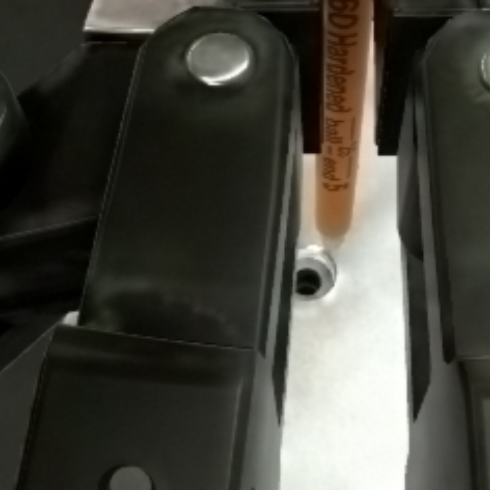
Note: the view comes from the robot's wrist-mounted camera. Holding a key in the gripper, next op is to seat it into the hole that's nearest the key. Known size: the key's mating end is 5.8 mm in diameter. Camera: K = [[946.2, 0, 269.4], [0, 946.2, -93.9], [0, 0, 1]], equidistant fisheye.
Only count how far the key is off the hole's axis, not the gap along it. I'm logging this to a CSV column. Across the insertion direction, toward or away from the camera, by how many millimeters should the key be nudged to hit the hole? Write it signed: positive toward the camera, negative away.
5

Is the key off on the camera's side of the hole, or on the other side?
the other side

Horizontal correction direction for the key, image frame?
left

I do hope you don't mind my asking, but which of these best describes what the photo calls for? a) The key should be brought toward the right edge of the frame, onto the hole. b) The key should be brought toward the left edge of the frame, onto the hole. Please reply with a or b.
b
